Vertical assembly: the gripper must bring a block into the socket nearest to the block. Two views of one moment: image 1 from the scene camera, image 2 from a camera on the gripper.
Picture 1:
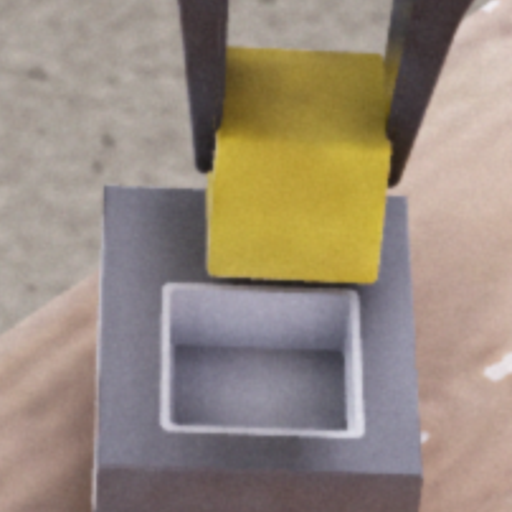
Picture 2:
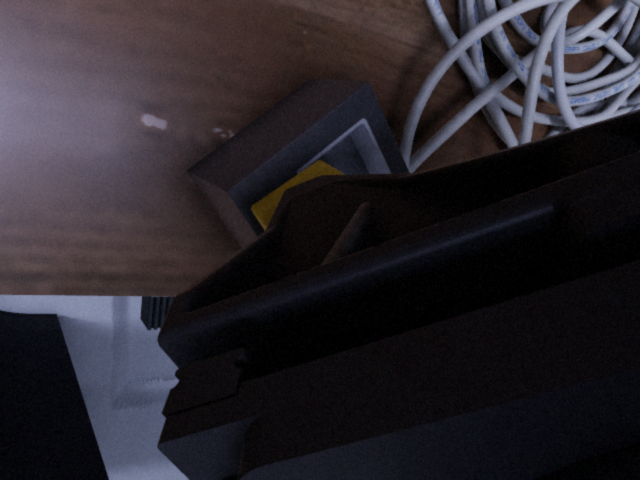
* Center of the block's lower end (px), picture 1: [290, 232]
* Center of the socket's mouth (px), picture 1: [261, 358]
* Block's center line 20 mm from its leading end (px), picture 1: [300, 121]
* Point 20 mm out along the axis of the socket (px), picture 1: [269, 263]
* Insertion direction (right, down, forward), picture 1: [-0.03, 0.72, 0.69]
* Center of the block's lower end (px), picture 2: [304, 214]
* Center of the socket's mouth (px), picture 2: [350, 181]
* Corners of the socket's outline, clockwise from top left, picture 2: [300, 172], [363, 121], [394, 188], [337, 237]
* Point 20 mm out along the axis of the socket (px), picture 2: [389, 193]
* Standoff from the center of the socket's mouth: 5.2 mm
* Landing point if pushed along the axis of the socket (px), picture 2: [295, 211]
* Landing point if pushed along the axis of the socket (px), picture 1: [287, 256]
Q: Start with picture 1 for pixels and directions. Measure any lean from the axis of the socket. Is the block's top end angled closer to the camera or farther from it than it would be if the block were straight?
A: It's angled farther from the camera.
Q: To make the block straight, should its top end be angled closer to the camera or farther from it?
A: It should be angled closer to the camera.
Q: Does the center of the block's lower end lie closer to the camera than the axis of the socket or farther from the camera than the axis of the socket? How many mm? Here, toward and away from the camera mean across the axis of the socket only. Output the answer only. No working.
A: Farther, 21.2 mm
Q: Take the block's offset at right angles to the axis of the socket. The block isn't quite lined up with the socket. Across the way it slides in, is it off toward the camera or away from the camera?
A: away
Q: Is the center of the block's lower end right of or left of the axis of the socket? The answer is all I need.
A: Right
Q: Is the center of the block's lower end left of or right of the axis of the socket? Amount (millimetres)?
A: Right, 2.5 mm
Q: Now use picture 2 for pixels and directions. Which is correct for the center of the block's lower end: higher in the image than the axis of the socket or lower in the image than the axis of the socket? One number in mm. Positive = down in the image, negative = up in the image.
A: 14.9
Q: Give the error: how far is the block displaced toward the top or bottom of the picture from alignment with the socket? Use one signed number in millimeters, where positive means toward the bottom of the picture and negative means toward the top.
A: +14.9 mm
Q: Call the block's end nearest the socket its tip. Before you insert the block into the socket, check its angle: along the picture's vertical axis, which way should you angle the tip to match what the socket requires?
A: Down
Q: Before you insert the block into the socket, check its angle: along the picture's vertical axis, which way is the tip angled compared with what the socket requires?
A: Up
